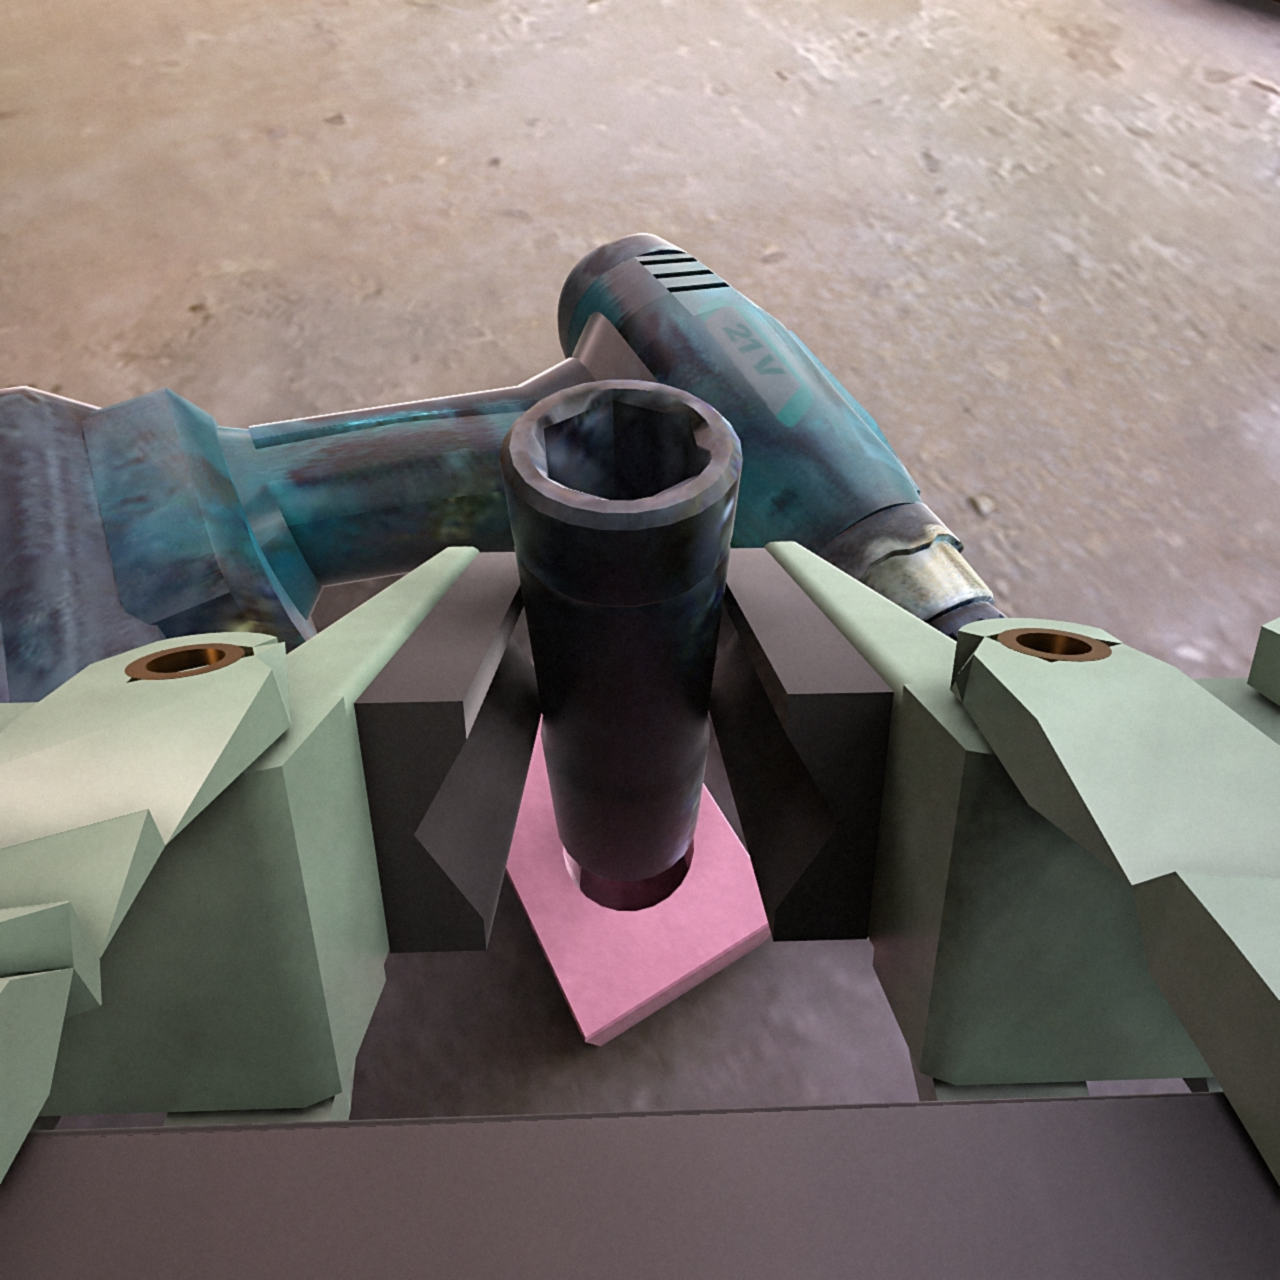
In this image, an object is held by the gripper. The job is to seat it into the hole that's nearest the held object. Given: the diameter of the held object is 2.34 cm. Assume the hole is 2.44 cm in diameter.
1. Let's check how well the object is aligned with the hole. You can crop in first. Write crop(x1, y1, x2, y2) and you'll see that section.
crop(290, 430, 940, 1080)
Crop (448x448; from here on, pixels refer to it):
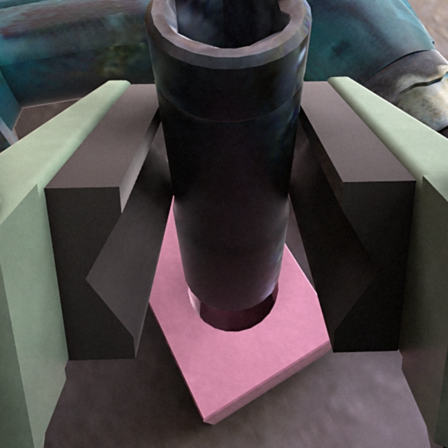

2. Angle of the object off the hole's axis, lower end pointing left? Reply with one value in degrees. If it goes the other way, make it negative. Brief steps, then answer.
Lower end at (232, 266)
50 mm back along its center line: (230, 130)
If it were straight, that would be at (218, 176)
The difference has a component of 10.5 px right
At about 6.09 px/mm, that's 10.5 / 6.09 = 1.7 mm
Its back end leans asin(1.7 / 50) = 2° that way, so its lower end points left
Answer: 2

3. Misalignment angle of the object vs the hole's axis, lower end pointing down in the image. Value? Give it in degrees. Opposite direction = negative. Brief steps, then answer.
Lower end at (232, 266)
50 mm back along its center line: (230, 130)
If it were straight, that would be at (218, 176)
The difference has a component of 47.7 px up in the image
At about 5.36 px/mm, that's 47.7 / 5.36 = 8.9 mm
Its back end leans asin(8.9 / 50) = 10° that way, so its lower end points down in the image
Answer: 10

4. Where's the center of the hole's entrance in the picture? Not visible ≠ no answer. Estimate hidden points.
(233, 284)

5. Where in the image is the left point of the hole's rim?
(188, 284)

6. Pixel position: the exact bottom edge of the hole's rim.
(232, 332)

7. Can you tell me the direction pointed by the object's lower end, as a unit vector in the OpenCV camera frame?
[-0.01, 0.64, 0.77]

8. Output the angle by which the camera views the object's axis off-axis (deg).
26°

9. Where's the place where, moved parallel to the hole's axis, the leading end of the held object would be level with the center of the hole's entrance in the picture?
(234, 284)

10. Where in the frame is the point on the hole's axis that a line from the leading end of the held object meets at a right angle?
(230, 266)
